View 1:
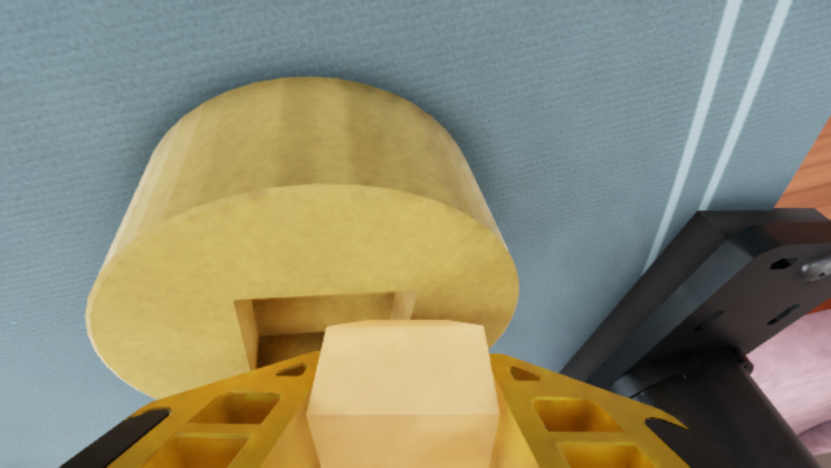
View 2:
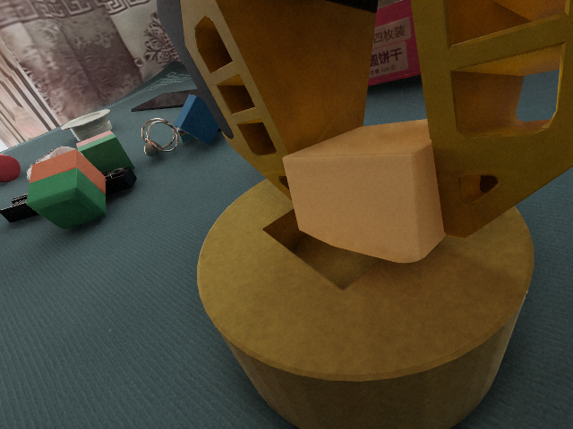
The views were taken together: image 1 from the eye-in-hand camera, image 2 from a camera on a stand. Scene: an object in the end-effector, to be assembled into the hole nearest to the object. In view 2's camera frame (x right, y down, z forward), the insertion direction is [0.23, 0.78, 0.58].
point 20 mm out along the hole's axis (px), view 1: (333, 429)
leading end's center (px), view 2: (390, 230)
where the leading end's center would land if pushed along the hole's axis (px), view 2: (390, 246)
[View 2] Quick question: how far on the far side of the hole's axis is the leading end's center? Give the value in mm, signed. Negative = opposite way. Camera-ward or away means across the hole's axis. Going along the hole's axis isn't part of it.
-12.5
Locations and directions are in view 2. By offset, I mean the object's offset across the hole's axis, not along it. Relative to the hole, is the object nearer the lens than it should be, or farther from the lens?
Nearer
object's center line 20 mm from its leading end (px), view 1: (405, 440)
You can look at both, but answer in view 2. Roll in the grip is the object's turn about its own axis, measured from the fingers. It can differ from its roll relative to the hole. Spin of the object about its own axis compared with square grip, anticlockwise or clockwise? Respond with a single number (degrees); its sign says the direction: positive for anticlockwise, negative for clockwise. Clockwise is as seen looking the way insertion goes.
0
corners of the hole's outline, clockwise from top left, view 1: (233, 299), (418, 290), (395, 371), (253, 385)
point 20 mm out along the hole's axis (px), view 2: (332, 165)
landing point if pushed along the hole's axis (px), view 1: (402, 335)
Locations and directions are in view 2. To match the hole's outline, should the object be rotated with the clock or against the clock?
with
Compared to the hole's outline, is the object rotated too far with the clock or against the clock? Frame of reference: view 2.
against
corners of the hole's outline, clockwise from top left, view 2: (261, 229), (341, 177), (434, 213), (342, 290)
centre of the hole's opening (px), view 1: (329, 342)
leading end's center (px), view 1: (406, 356)
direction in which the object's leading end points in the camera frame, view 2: [0.22, 0.91, 0.35]
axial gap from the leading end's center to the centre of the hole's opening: 5.8 mm
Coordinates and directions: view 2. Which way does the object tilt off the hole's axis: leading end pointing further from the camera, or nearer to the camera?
nearer
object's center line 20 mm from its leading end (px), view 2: (381, 153)
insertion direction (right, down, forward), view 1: [-0.19, -0.71, 0.68]
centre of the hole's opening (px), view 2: (341, 221)
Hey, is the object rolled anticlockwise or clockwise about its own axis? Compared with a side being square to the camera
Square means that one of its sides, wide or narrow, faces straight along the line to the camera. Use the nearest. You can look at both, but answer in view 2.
clockwise
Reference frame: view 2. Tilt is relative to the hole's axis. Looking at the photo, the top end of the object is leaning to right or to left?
left
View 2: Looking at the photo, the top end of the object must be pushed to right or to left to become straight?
right
